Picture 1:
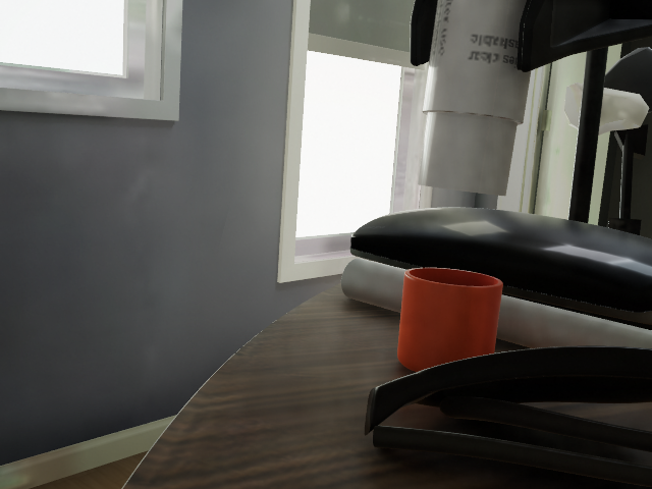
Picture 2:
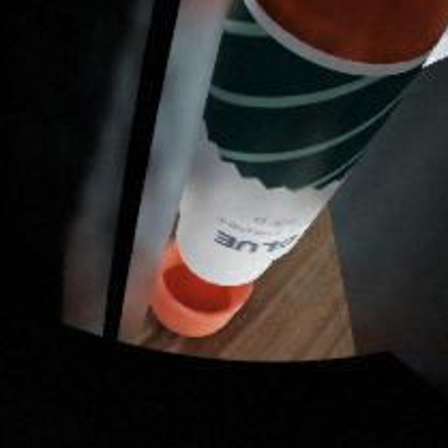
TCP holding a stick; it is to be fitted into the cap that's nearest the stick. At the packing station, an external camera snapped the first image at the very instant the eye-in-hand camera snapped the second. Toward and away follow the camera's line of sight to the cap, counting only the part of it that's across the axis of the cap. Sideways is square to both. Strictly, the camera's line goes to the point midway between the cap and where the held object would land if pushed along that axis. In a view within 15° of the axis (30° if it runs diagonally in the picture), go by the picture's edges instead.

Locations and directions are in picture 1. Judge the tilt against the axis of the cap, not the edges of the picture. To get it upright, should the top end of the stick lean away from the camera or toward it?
toward
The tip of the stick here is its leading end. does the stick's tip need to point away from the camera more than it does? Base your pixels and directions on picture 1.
yes
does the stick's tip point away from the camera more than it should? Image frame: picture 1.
no
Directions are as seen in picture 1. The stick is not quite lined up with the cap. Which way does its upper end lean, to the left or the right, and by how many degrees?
To the right, 2°
